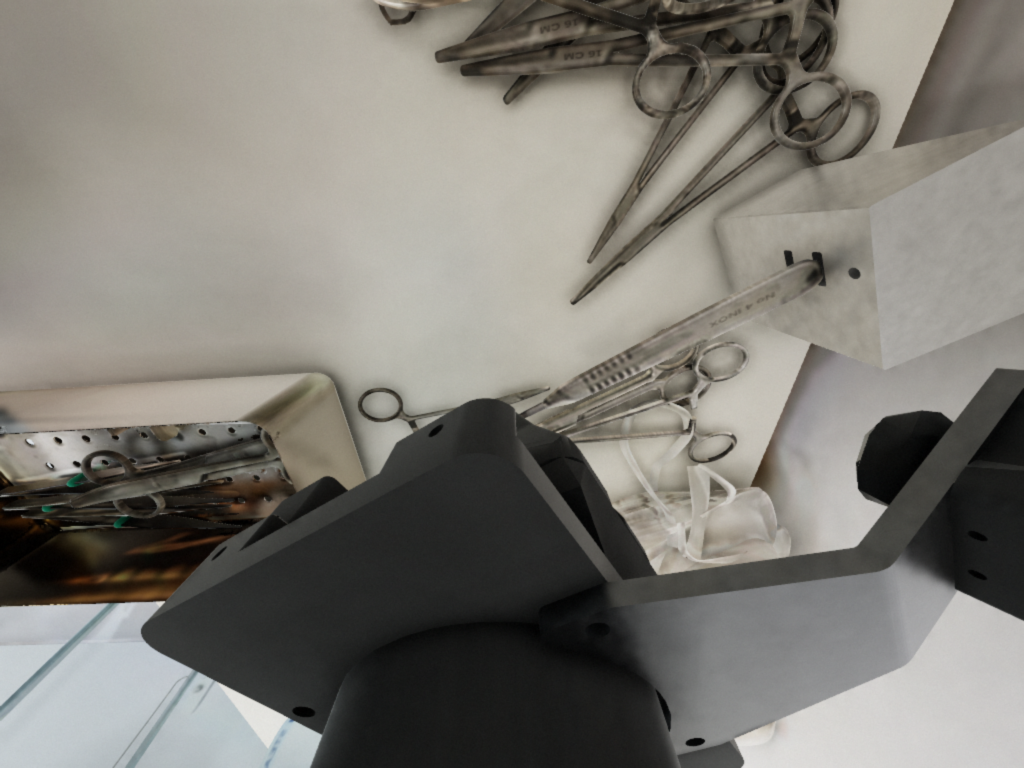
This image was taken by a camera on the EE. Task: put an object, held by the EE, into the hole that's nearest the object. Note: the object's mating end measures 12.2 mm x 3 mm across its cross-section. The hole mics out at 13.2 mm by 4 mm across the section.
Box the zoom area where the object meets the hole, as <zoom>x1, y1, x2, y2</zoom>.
<zoom>720, 230, 880, 390</zoom>
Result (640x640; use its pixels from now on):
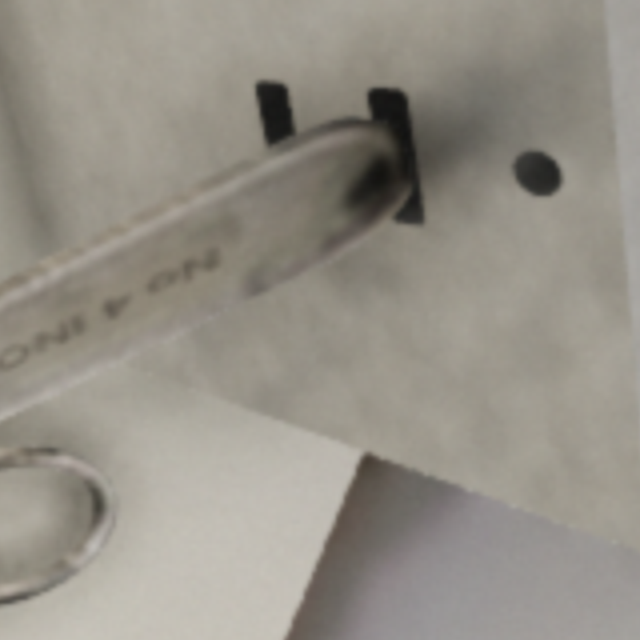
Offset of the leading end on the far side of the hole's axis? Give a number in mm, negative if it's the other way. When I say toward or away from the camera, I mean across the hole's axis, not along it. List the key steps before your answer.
Leading end at x=399, y=155, hole at x=396, y=157
Gap along the axis ≈ 1.2 mm
Pushed straight in, it lands at x=414, y=147
Its miss has a component of 20.3 px nearer to the camera
Scale that way ≈ 8.99 px/mm
Offset = 20.3 / 8.99 = 2.3 mm
Answer: -2.3
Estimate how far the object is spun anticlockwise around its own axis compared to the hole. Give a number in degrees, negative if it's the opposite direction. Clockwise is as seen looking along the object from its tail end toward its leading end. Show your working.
Across its leading end, its midline runs from x=390, y=109 to x=407, y=199
Matched to the hole, that would run from x=390, y=109 to x=408, y=199
So it's rolled about 1° clockwise
Answer: -1
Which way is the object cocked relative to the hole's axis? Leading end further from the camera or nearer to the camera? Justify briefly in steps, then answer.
If it were straight, the object would be seen about 57° from end-on
It's seen about 61° from end-on
Its tail end leans 61 - 57 = 4° further from the camera, so its leading end points nearer to the camera
Answer: nearer
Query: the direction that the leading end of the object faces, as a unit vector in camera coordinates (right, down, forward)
[0.85, -0.45, -0.29]
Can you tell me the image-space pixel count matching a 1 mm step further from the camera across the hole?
8.8
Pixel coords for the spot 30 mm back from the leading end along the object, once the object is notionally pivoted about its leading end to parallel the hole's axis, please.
x=50, y=326
